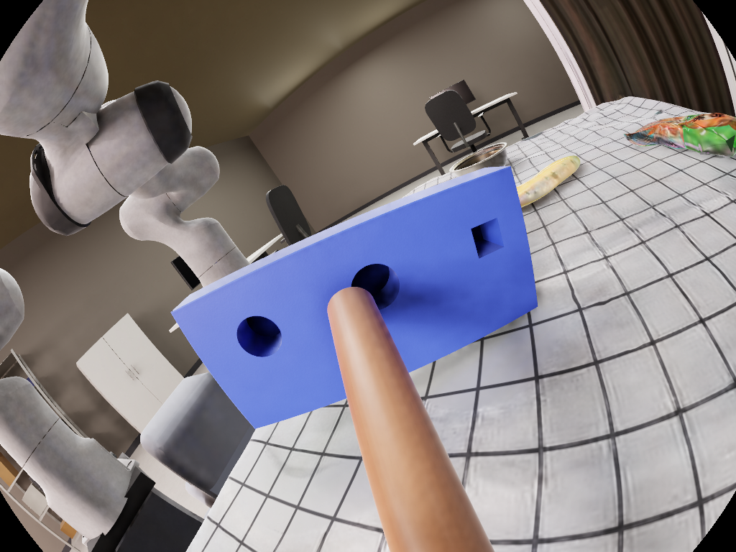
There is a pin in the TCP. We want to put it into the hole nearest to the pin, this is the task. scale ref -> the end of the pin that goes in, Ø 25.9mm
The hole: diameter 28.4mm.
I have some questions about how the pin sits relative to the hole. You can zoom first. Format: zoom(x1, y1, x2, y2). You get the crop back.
zoom(260, 210, 480, 430)
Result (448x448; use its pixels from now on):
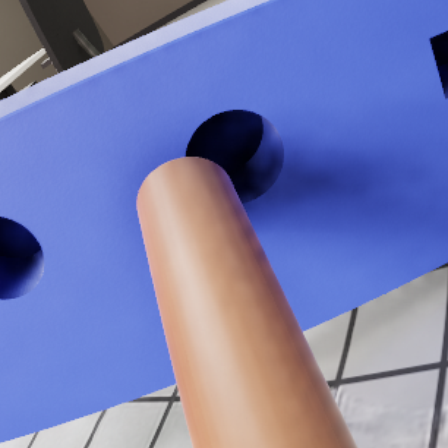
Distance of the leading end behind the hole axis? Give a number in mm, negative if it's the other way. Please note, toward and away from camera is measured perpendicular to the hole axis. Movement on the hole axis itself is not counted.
0.6
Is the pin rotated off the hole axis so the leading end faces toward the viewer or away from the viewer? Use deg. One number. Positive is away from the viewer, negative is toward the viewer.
-12
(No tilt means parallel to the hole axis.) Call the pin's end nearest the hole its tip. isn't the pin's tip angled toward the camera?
yes
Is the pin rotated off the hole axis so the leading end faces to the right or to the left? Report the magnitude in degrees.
Left, 1°
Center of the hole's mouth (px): [235, 158]
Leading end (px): [184, 197]
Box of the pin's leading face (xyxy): [136, 154, 231, 236]
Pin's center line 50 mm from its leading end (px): [232, 333]
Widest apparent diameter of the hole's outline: 101 px
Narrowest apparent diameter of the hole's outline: 93 px
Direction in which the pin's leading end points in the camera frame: [-0.23, -0.46, 0.86]
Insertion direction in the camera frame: [-0.15, -0.29, 0.94]
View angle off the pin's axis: 35°
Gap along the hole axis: 11.0 mm
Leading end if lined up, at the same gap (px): [242, 172]
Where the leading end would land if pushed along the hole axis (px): [180, 182]
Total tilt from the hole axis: 12°
